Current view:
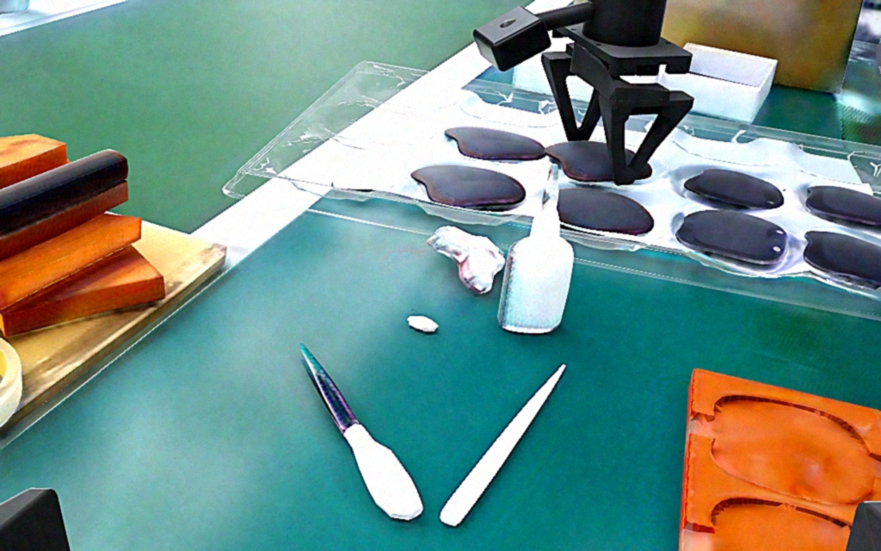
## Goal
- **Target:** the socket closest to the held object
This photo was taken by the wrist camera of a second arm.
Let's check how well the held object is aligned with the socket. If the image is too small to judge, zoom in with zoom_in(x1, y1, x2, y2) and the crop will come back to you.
zoom_in(470, 50, 760, 340)
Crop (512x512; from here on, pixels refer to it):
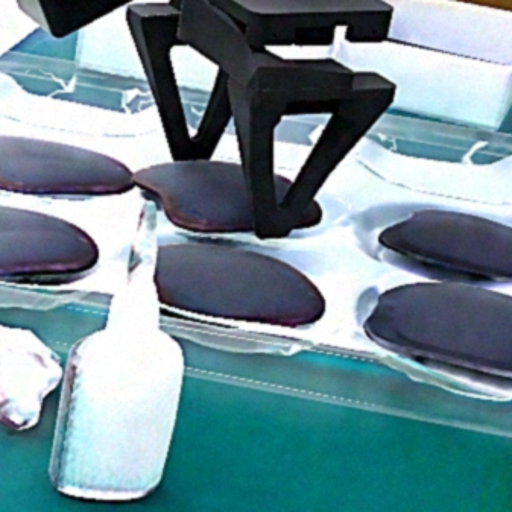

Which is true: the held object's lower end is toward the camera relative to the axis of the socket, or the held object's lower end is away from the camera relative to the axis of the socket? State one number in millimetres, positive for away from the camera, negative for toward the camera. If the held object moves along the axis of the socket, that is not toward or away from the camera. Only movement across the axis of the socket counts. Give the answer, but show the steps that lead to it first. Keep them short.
Lower end at [224, 200], socket at [249, 198]
Gap along the axis ≈ 5.4 mm
Pushed straight in, it lands at [222, 211]
Its miss has a component of 18.4 px toward the camera
Scale that way ≈ 0.77 px/mm
Offset = 18.4 / 0.77 = 23.9 mm
Answer: -23.9

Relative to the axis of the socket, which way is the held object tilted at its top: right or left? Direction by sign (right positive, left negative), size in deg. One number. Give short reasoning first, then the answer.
Lower end at [224, 200]
10 mm back along its center line: [228, 179]
If it were straight, that would be at [228, 179]
The difference has a component of 0.5 px left
At about 2.29 px/mm, that's 0.5 / 2.29 = 0.2 mm
Its top leans asin(0.2 / 10) = 1° that way, so its lower end points right
Answer: -1

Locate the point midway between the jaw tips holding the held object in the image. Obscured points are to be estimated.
[228, 203]

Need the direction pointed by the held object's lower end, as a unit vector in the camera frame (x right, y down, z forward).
[-0.08, 0.87, 0.48]

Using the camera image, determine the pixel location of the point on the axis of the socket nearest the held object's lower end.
[251, 186]
